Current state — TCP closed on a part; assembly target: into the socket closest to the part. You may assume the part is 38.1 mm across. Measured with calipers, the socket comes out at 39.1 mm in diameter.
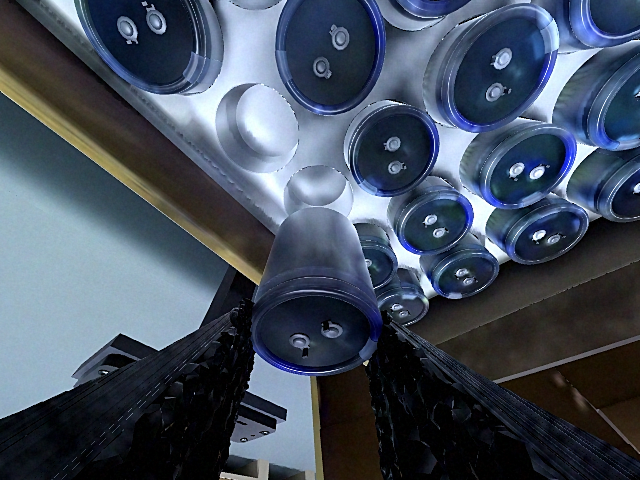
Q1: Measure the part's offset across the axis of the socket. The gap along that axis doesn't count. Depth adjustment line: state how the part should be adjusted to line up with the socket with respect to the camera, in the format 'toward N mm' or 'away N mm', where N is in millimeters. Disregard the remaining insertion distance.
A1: toward 6.6 mm

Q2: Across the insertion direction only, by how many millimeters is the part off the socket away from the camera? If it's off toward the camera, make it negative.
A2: +6.6 mm

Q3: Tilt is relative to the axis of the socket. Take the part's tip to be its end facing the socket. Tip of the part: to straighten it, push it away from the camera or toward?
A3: Toward
